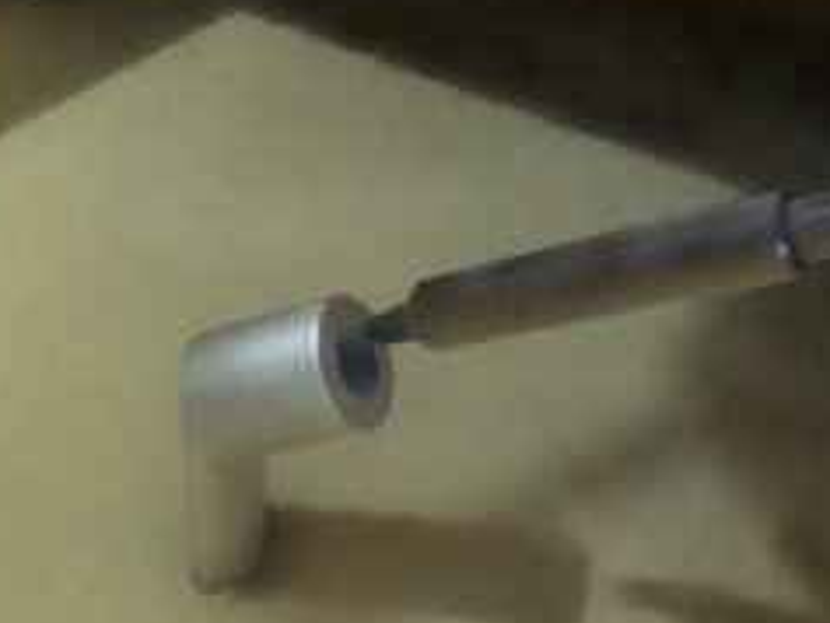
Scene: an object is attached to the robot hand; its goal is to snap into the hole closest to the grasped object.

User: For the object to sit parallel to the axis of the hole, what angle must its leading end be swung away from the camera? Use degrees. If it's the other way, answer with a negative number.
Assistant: -10
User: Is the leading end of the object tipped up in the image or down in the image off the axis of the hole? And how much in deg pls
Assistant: up, 2 degrees
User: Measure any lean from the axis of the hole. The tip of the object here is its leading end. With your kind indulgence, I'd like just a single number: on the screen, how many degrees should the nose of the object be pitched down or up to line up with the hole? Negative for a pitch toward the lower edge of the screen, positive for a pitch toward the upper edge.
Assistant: -2°
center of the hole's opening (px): (357, 361)
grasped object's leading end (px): (363, 331)
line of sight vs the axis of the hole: 59 degrees
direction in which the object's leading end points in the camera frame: [-0.83, 0.20, 0.52]
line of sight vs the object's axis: 50 degrees
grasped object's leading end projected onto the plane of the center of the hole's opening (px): (349, 335)
